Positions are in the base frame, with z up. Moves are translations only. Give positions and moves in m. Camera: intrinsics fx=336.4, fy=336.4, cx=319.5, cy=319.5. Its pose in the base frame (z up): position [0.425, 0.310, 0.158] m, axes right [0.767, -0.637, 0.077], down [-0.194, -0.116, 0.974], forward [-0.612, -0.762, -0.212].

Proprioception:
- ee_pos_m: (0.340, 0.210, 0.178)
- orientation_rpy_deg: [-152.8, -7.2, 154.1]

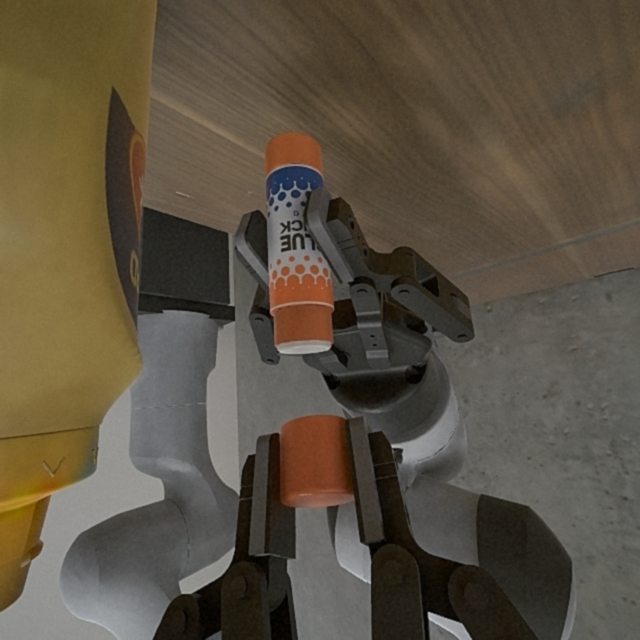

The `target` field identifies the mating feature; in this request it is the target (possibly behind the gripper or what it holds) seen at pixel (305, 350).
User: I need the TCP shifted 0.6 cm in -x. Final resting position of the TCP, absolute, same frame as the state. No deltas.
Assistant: (0.334, 0.210, 0.178)
